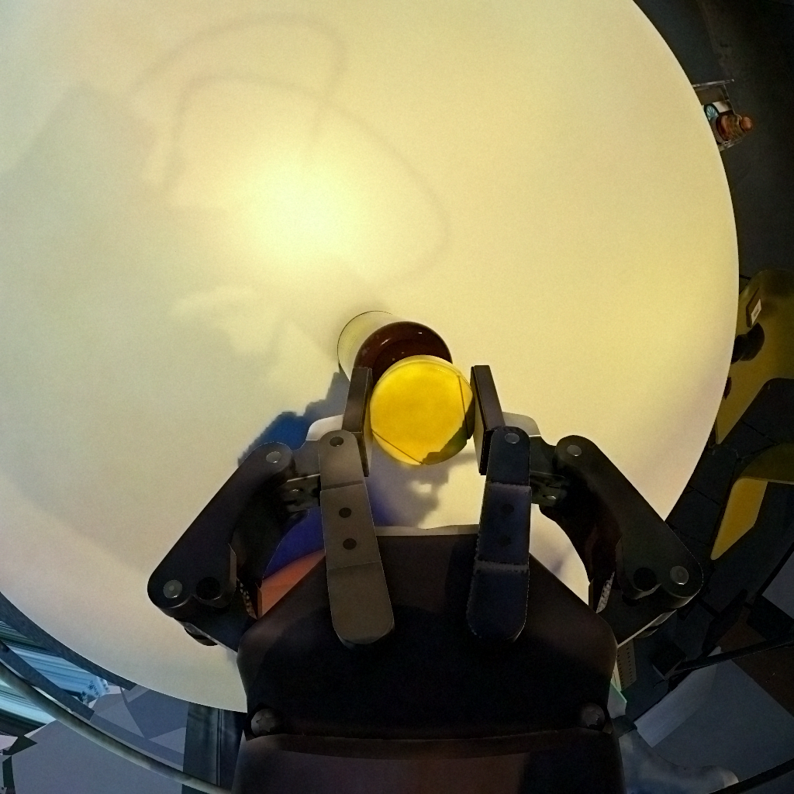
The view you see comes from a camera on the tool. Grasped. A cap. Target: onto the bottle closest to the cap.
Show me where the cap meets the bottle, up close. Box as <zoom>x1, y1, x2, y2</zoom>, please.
<zoom>330, 310, 520, 500</zoom>
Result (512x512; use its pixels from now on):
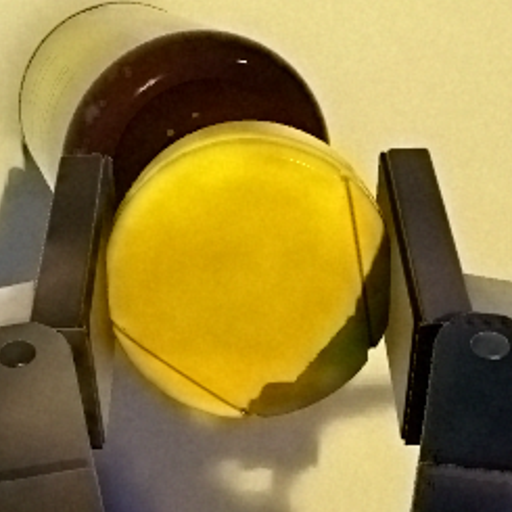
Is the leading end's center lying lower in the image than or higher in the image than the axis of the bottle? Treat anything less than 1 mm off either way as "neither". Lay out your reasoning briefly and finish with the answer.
Leading end at (249, 253), bottle at (242, 205)
Gap along the axis ≈ 10.5 mm
Pushed straight on, it lands at (229, 233)
Its miss has a component of 27.6 px toward the bottom of the picture
Scale that way ≈ 6.22 px/mm
Offset = 27.6 / 6.22 = 4.4 mm
So: lower
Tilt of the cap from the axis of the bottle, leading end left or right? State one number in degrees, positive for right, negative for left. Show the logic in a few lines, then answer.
Leading end at (249, 253)
10 mm back along its center line: (249, 274)
If it were straight, that would be at (270, 273)
The difference has a component of 20.7 px left
At about 6.92 px/mm, that's 20.7 / 6.92 = 3.0 mm
Its back end leans asin(3.0 / 10) = 17° that way, so its leading end points right
So: 17
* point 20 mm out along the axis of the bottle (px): (284, 241)
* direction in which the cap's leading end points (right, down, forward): [0.06, -0.28, 0.96]
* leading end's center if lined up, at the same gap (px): (263, 223)
